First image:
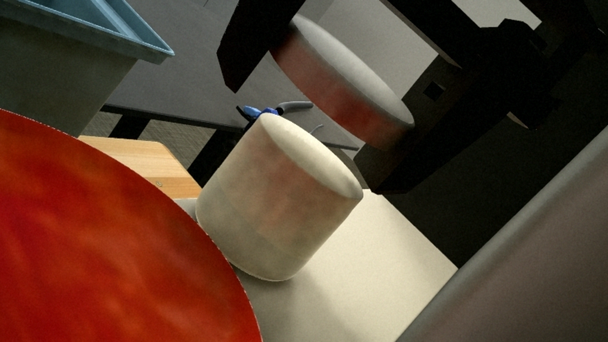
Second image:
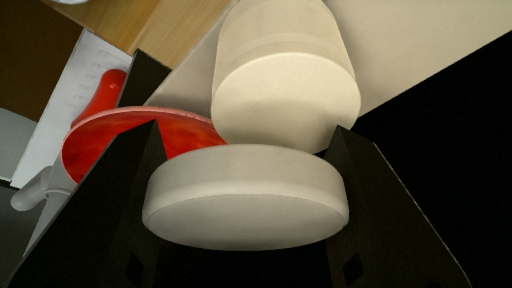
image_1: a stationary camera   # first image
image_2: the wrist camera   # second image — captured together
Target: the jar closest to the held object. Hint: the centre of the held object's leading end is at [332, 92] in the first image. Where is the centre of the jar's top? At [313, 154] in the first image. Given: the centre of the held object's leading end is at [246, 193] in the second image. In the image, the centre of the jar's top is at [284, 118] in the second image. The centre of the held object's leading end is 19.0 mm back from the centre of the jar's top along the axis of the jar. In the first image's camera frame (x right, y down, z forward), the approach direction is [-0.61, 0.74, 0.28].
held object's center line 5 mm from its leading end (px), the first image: [344, 78]
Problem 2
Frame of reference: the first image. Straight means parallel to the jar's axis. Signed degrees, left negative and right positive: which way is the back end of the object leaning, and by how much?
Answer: +2.5°
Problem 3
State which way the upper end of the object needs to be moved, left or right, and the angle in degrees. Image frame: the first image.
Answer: Left, 2.5 degrees
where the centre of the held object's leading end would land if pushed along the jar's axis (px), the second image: [247, 133]
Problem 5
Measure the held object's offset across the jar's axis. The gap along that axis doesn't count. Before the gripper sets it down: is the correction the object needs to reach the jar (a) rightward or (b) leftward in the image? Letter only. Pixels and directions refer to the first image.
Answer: a
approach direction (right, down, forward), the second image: [-0.01, -0.78, 0.62]
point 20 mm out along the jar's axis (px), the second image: [291, 183]
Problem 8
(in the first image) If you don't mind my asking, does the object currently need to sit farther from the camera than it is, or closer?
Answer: farther
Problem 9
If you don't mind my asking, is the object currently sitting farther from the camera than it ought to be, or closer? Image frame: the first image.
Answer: closer
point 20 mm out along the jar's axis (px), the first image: [356, 102]
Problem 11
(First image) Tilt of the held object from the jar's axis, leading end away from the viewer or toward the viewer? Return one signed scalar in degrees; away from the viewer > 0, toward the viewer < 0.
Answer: 5.2
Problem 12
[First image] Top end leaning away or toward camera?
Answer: toward
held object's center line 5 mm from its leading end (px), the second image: [246, 213]
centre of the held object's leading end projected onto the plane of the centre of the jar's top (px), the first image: [289, 145]
